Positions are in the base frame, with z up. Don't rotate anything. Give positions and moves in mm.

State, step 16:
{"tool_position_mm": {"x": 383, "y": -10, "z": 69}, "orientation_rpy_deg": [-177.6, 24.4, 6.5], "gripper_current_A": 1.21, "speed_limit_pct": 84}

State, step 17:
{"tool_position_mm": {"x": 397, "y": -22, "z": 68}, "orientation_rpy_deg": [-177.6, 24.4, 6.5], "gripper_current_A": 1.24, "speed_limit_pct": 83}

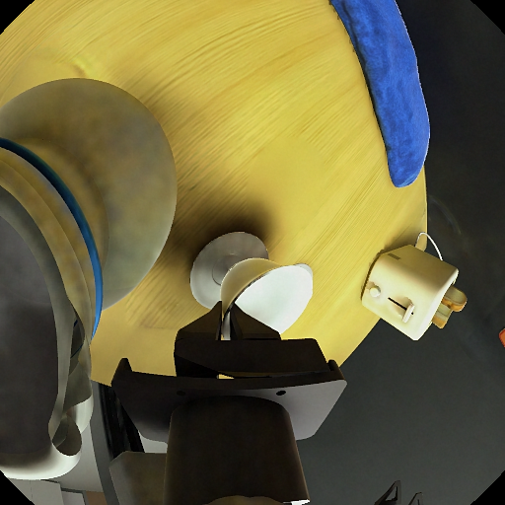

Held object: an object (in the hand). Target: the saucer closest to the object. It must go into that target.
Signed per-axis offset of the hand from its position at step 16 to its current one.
{"x": 14, "y": -12, "z": -1}

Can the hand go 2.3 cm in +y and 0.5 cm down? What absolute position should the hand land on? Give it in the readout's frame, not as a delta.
{"x": 397, "y": 1, "z": 63}
